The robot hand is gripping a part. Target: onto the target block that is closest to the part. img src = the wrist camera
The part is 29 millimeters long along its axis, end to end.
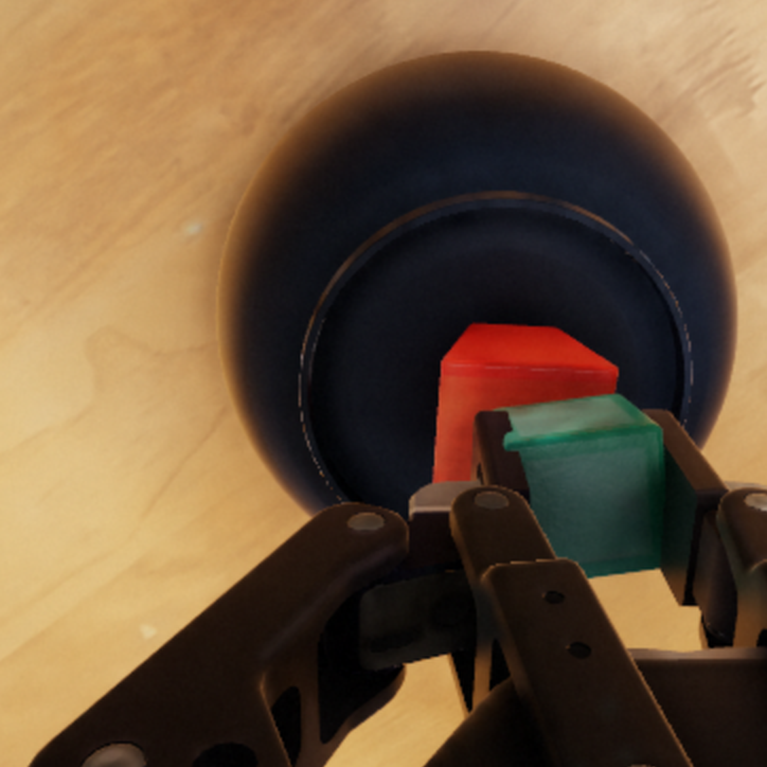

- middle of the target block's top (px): [523, 442]
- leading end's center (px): [560, 462]
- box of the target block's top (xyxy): [431, 359, 620, 518]
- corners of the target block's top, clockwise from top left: [442, 359], [620, 368], [597, 518], [431, 513]
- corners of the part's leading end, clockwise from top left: [487, 408], [621, 391], [631, 514], [500, 531]
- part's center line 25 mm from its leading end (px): [585, 500]
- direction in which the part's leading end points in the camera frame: [-0.07, -0.19, 0.98]
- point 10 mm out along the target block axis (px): [529, 462]
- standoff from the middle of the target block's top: 14.5 mm
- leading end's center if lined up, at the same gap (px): [532, 471]
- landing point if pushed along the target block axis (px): [549, 433]
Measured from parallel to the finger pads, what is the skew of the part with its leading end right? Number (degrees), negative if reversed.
0
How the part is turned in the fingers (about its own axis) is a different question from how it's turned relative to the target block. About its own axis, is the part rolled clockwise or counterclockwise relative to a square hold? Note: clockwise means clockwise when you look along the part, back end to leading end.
counterclockwise
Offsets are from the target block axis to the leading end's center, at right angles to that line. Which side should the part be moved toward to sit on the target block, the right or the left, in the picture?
left
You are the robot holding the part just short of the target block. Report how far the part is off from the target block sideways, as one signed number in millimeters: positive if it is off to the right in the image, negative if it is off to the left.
+6.2 mm
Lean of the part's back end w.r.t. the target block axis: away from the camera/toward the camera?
toward
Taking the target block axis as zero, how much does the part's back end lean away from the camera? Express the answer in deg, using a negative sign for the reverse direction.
-10
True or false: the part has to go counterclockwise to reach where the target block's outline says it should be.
False.
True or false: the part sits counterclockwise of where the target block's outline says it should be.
True.
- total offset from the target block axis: 6.2 mm
